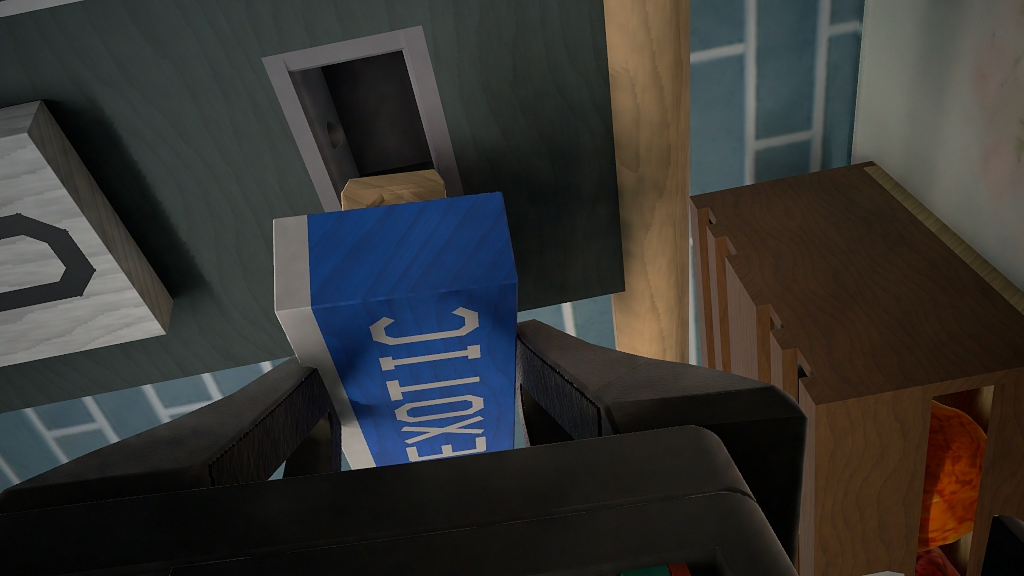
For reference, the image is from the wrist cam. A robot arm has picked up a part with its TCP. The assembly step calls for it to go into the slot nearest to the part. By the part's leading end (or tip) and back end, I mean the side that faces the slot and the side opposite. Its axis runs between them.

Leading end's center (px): x=402, y=231
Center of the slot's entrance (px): x=379, y=156
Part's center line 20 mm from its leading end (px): x=412, y=320
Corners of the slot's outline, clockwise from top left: x=290, y=73, x=404, y=49, x=452, y=225, x=357, y=244
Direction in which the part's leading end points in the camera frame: [-0.15, -0.86, 0.49]
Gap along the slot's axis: 7.4 mm
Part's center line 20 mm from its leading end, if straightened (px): x=407, y=305
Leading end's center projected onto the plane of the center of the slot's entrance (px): x=401, y=206

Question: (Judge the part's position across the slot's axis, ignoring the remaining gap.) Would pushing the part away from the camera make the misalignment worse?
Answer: Yes

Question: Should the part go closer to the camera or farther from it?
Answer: Closer

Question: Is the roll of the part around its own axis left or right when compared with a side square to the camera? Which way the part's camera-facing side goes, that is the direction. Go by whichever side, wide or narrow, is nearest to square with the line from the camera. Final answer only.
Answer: Left

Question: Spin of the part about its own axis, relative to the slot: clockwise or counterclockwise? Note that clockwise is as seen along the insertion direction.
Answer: Clockwise

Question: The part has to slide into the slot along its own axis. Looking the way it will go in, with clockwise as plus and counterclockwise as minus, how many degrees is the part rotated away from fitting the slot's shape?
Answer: +7°

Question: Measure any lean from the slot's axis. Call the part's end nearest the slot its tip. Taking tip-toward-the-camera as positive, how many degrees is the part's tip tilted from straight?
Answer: 13 degrees

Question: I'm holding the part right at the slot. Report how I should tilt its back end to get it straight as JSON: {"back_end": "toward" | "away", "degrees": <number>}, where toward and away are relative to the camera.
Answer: {"back_end": "toward", "degrees": 13}

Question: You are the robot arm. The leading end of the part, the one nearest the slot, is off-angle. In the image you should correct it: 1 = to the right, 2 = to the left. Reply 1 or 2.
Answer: 1

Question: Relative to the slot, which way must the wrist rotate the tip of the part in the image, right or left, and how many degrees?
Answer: Right, 2 degrees
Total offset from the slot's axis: 13.5 mm
